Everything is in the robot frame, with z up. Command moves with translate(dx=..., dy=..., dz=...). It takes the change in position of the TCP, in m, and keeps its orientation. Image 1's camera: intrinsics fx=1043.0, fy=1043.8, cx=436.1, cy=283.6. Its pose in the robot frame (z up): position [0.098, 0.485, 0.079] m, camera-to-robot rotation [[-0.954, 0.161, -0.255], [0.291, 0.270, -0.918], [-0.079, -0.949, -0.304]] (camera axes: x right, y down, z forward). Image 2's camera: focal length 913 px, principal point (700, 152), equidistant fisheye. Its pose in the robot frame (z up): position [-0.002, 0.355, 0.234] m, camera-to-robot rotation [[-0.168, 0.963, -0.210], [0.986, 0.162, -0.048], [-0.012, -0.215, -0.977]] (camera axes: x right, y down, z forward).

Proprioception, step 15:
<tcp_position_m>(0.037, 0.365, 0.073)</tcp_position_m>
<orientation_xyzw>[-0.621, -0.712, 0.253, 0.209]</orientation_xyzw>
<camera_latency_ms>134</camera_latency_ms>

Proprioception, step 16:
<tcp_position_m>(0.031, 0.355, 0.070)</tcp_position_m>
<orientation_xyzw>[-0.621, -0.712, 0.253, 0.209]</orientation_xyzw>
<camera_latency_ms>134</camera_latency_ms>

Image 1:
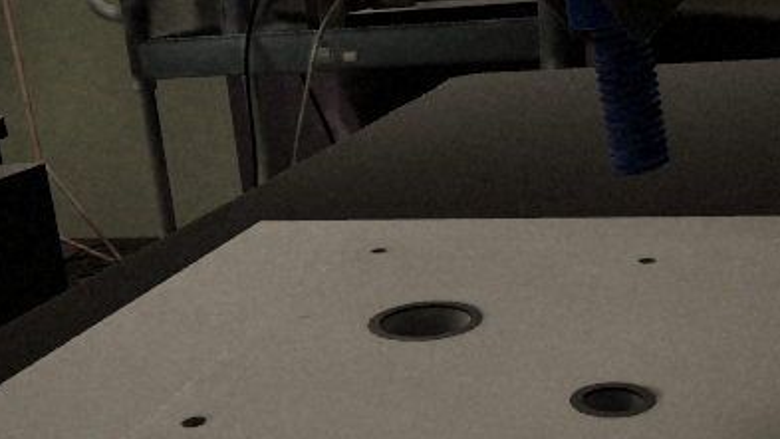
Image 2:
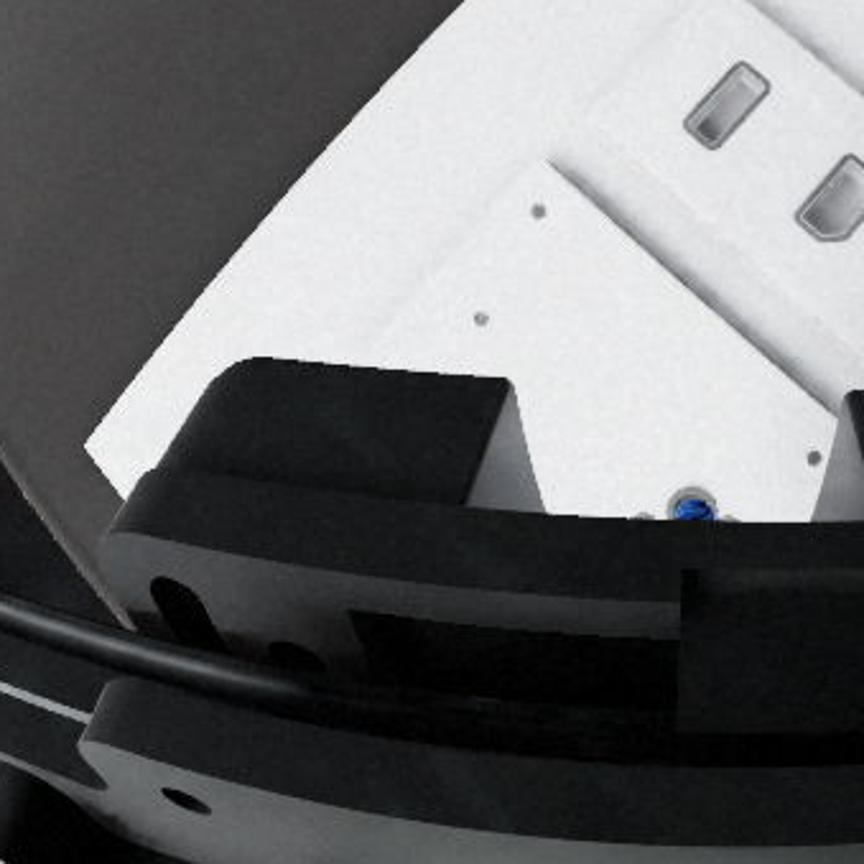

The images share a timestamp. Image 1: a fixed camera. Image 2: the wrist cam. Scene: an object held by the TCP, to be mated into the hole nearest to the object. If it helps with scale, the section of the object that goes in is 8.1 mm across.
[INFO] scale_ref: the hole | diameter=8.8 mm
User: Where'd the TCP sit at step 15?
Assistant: (0.037, 0.365, 0.073)
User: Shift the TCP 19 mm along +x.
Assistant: translate(dx=0.019, dy=0.000, dz=0.000)
